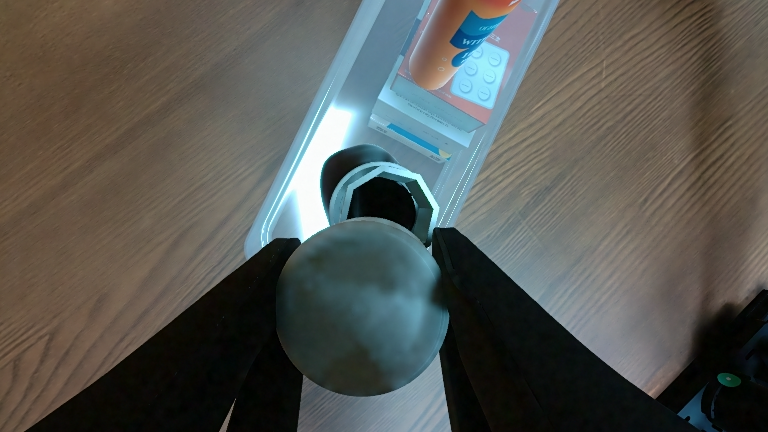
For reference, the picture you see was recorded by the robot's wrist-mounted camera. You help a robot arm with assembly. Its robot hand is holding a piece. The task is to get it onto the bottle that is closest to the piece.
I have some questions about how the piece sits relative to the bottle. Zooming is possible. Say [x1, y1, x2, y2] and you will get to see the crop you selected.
[180, 22, 590, 432]
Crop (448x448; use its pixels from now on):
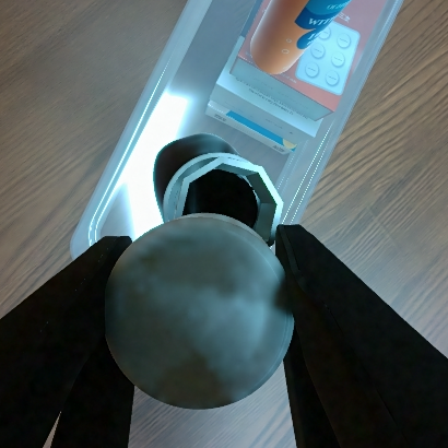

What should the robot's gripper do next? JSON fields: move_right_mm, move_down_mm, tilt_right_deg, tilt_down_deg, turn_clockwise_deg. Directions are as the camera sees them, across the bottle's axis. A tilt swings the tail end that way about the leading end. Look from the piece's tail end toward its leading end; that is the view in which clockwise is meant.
{"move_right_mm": 6.1, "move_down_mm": -14.6, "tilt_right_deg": 10, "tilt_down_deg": 2, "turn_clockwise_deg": 0}
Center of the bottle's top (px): (230, 212)
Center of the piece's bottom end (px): (205, 288)
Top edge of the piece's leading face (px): (205, 212)
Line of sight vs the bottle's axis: 11°
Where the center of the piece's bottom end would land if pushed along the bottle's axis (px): (202, 280)
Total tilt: 10°
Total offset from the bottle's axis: 15.9 mm
